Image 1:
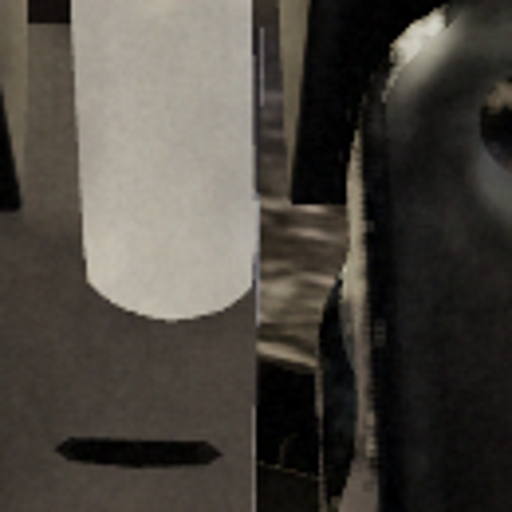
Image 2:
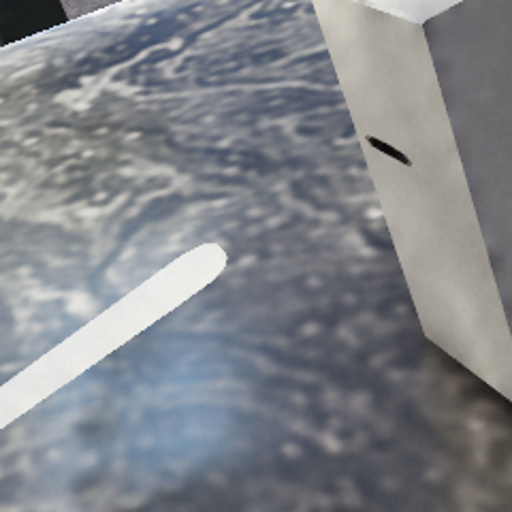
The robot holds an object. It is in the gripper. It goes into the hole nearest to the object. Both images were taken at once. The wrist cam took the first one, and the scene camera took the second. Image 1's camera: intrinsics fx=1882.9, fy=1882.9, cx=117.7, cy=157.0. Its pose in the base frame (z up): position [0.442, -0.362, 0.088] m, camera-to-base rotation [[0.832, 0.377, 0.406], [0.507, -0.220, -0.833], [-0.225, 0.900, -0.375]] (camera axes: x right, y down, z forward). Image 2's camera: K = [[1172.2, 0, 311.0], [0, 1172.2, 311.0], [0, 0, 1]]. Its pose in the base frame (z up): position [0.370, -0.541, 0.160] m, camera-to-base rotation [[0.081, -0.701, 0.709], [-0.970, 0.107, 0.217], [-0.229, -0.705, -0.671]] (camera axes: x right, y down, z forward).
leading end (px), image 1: (172, 311)
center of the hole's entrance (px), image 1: (137, 454)
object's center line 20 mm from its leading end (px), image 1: (162, 183)
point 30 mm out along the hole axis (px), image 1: (118, 358)
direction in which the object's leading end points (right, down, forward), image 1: [0.06, 0.52, 0.85]
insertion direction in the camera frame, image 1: [0.06, 0.40, 0.92]
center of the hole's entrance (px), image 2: (387, 149)
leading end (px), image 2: (221, 249)
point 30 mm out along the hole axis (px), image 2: (230, 235)
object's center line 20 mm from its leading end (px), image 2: (120, 322)
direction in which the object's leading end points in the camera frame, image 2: [0.79, -0.59, 0.16]
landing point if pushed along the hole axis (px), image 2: (380, 160)
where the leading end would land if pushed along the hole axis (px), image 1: (184, 418)
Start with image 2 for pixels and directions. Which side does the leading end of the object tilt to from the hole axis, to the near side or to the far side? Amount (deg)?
near side, 3.2 deg
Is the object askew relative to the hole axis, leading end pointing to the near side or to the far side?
near side
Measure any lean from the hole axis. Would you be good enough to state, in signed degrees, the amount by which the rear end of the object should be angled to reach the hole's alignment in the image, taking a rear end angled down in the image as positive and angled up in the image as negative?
-7.1°
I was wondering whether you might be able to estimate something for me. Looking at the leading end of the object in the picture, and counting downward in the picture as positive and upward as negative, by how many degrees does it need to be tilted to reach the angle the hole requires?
+7.1°
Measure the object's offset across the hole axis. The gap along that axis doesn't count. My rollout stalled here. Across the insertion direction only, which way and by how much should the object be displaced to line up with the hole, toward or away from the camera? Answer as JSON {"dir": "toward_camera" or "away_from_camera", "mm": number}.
{"dir": "toward_camera", "mm": 5.4}
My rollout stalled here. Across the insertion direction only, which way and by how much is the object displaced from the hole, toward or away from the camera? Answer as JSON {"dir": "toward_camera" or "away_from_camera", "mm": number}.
{"dir": "away_from_camera", "mm": 5.4}
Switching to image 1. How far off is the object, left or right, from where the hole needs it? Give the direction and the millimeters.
4.8 mm right
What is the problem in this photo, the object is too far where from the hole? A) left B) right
B
